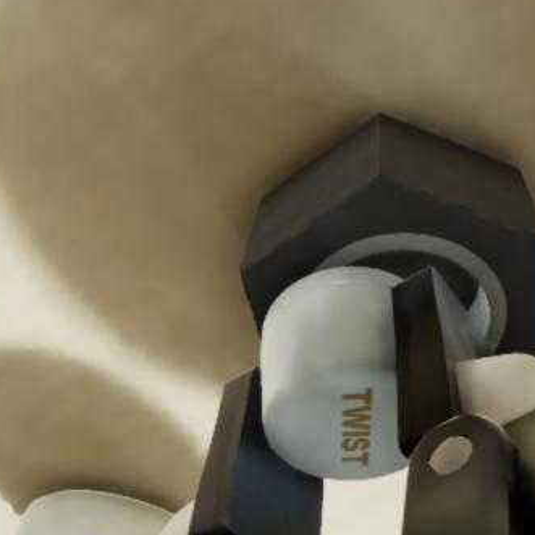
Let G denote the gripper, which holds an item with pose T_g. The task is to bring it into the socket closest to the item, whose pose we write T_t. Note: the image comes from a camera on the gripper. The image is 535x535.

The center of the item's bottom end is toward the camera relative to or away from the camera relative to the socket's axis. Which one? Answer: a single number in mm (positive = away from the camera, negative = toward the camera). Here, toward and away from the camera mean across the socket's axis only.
1
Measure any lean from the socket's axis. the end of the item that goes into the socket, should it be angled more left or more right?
right
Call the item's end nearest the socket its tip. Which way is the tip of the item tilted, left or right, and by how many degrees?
Left, 5 degrees
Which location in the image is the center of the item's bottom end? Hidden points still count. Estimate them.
[348, 338]
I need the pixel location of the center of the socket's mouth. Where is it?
[400, 325]
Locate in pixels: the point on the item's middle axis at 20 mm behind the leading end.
[355, 422]
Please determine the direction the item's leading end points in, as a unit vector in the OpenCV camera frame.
[-0.10, -0.56, 0.83]
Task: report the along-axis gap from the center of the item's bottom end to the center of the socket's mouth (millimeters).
2 mm
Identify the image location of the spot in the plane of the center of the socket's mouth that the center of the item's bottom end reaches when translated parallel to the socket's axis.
[349, 330]
